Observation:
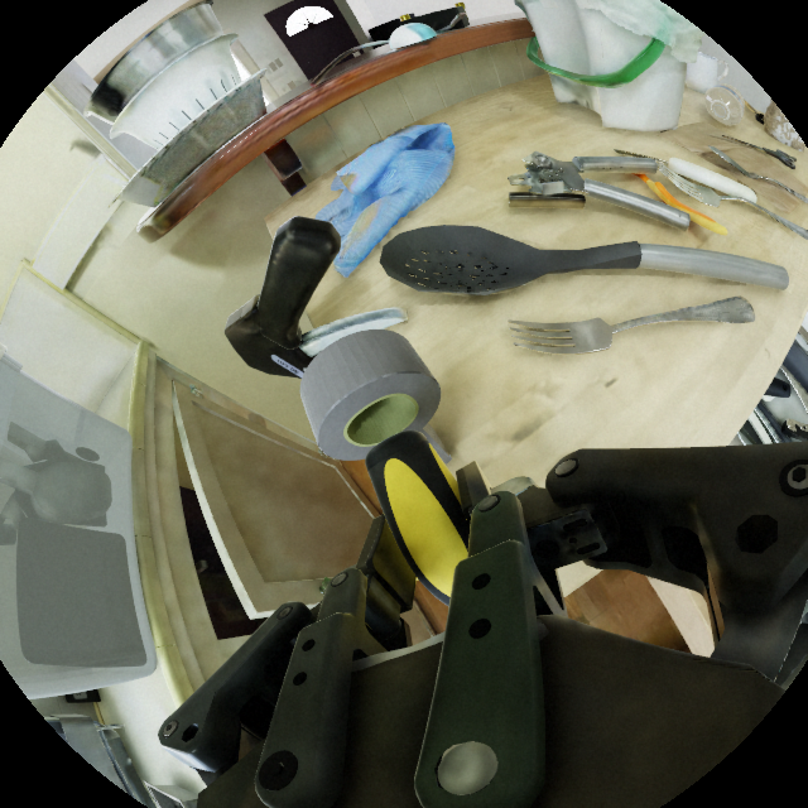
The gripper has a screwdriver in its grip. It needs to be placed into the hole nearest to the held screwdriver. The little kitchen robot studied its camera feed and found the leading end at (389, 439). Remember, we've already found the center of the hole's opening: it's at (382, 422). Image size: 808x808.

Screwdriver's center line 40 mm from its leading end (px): (443, 539)
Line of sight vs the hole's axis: 59 deg
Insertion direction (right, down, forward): [-0.44, -0.73, 0.52]
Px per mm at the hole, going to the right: 2.5
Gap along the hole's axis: 1.2 cm
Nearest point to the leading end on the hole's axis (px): (395, 447)
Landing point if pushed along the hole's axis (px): (376, 413)
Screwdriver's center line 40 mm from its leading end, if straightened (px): (443, 539)
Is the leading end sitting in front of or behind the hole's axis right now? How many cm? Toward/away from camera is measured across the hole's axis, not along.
In front, 0.8 cm
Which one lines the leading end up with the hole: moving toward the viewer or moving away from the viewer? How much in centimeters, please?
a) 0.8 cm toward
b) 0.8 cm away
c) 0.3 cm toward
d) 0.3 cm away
b
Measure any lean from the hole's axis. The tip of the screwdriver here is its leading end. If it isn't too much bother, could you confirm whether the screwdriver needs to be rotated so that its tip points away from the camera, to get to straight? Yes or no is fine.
Yes
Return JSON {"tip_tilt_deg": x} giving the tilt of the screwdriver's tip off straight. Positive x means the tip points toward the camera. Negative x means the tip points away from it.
{"tip_tilt_deg": 16}
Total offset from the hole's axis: 0.8 cm
